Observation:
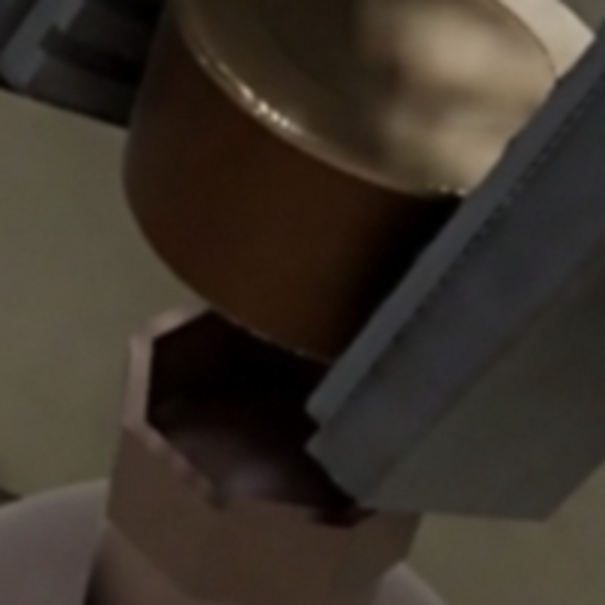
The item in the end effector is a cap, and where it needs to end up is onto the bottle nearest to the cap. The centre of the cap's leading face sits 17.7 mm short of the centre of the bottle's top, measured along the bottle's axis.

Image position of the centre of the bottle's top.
(286, 400)
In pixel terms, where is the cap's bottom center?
(342, 223)
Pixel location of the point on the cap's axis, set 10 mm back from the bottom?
(390, 98)
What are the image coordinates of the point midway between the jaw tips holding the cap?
(273, 243)
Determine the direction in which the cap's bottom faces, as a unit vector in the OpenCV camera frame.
[-0.34, 0.69, 0.64]
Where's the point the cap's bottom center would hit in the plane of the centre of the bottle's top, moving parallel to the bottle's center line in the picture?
(288, 407)
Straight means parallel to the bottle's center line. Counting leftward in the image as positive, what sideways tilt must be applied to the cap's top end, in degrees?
4°
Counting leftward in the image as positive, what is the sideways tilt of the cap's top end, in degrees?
-4°
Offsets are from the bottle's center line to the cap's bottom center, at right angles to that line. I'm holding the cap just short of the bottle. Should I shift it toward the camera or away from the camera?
I should shift it away from the camera.
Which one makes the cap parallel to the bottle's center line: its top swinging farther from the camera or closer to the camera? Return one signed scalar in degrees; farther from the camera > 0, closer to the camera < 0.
-5
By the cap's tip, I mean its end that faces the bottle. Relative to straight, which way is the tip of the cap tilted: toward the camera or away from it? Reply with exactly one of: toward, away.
toward
